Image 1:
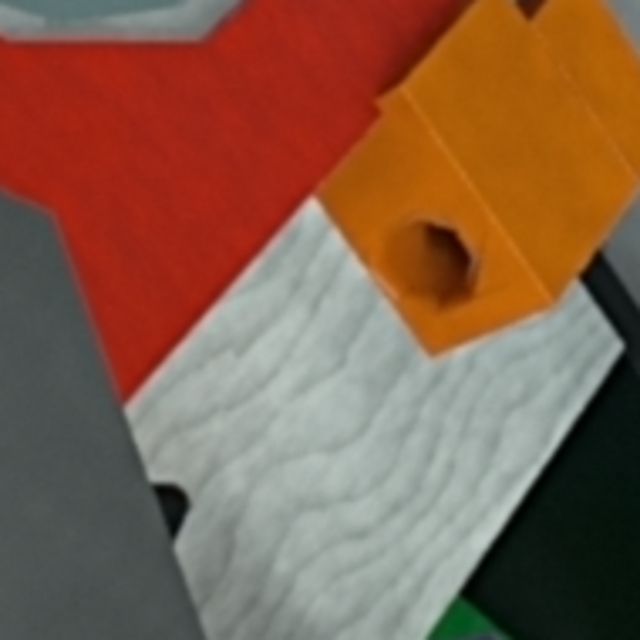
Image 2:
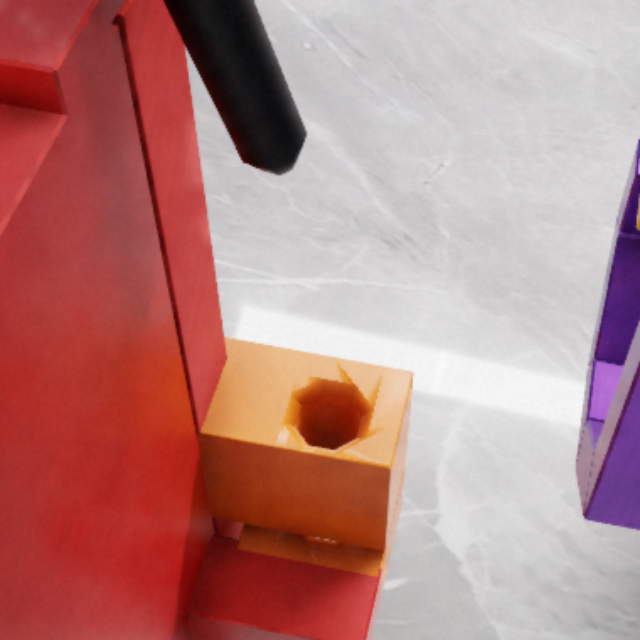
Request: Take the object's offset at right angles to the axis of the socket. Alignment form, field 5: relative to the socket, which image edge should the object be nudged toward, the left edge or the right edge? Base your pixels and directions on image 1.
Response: Right edge
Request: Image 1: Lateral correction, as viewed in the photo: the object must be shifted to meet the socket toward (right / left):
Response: Right
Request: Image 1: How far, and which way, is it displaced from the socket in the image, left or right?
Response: 4 mm left
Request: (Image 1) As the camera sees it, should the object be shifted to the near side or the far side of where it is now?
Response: the far side
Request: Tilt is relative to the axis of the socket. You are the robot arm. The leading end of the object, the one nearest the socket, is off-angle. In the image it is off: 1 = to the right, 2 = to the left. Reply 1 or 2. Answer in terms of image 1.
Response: 1
